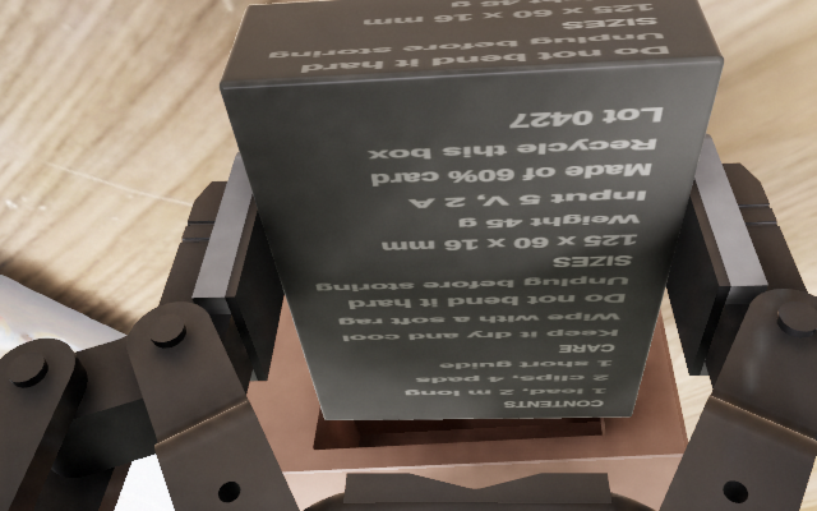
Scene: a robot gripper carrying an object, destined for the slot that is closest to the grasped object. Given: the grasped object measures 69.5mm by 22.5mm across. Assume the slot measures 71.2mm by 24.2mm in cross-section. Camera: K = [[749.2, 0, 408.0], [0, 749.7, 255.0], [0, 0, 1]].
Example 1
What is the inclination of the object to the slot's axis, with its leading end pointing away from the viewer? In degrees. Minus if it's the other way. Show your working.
If it were straight, the object would be seen about 35° from end-on
It's seen about 33° from end-on
Its tail end leans 35 - 33 = 2° toward the viewer, so its leading end points away from the viewer
Answer: 2
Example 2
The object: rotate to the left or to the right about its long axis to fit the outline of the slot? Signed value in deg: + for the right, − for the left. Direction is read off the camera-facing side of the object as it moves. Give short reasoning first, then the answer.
Across its leading end, its midline runs from [329, 380] to [624, 375]
Matched to the slot, that would run from [329, 376] to [625, 379]
So it's rolled about 2° to the right
Answer: -2
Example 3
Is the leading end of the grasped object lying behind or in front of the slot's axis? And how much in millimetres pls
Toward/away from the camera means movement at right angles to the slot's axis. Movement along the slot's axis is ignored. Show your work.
Leading end at [474, 377], slot at [454, 399]
Gap along the axis ≈ 11.4 mm
Pushed straight in, it lands at [481, 404]
Its miss has a component of 12.3 px toward the viewer
Scale that way ≈ 3.41 px/mm
Offset = 12.3 / 3.41 = 3.6 mm
Answer: In front, 3.6 mm
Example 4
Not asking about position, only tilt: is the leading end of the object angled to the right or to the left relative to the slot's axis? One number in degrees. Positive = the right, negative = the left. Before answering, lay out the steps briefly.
Leading end at [474, 377]
50 mm back along its center line: [469, 229]
If it were straight, that would be at [432, 228]
The difference has a component of 34.7 px to the right
At about 5.31 px/mm, that's 34.7 / 5.31 = 6.5 mm
Its tail end leans asin(6.5 / 50) = 7° that way, so its leading end points to the left
Answer: -7
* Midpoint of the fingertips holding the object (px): [468, 178]
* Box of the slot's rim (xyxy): [312, 349, 605, 450]
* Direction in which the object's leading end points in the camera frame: [0.08, 0.68, 0.73]
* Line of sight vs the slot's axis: 34°
